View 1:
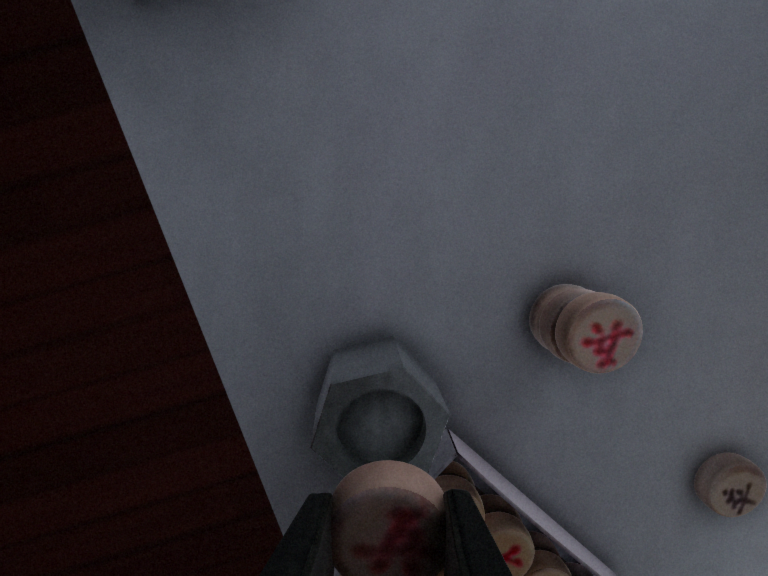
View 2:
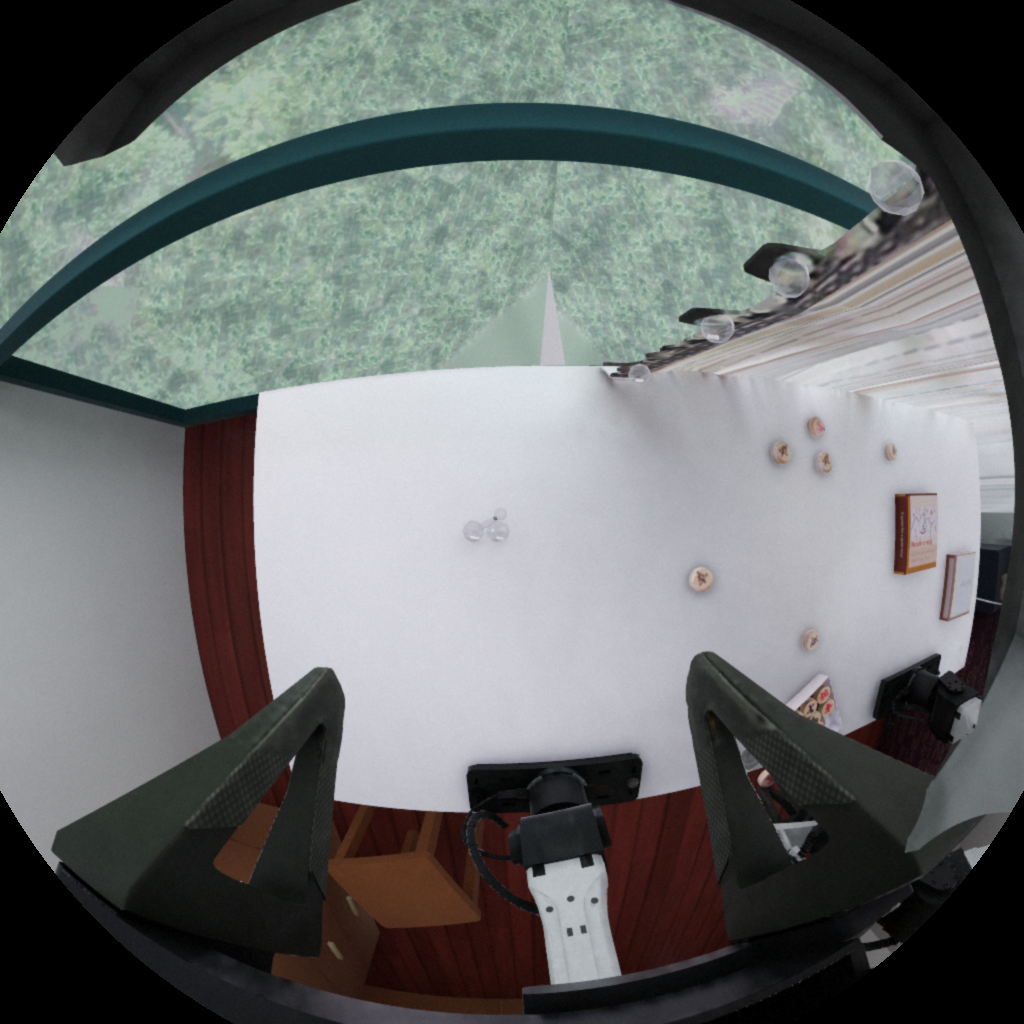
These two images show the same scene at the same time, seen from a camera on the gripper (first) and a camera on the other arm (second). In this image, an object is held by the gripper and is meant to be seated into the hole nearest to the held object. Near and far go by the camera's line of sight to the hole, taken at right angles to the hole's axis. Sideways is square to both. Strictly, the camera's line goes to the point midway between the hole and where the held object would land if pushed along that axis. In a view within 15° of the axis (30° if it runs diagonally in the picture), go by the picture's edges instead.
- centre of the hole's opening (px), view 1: (380, 431)
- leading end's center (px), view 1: (388, 509)
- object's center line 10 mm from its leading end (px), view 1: (388, 544)
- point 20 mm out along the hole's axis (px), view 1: (386, 469)
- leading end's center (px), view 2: (766, 774)
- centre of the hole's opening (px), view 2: (753, 756)
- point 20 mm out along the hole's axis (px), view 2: (761, 763)
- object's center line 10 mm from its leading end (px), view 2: (770, 779)
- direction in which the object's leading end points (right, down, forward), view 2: [0.02, -0.11, 0.99]
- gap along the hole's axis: 43.0 mm
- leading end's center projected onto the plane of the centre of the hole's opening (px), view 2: (749, 757)
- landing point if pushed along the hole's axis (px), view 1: (375, 414)
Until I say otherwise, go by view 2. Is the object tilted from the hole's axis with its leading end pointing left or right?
right
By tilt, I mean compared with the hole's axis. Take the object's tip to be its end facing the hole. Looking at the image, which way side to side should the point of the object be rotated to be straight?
Left
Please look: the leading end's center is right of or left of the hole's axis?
left
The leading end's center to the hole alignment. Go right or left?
right
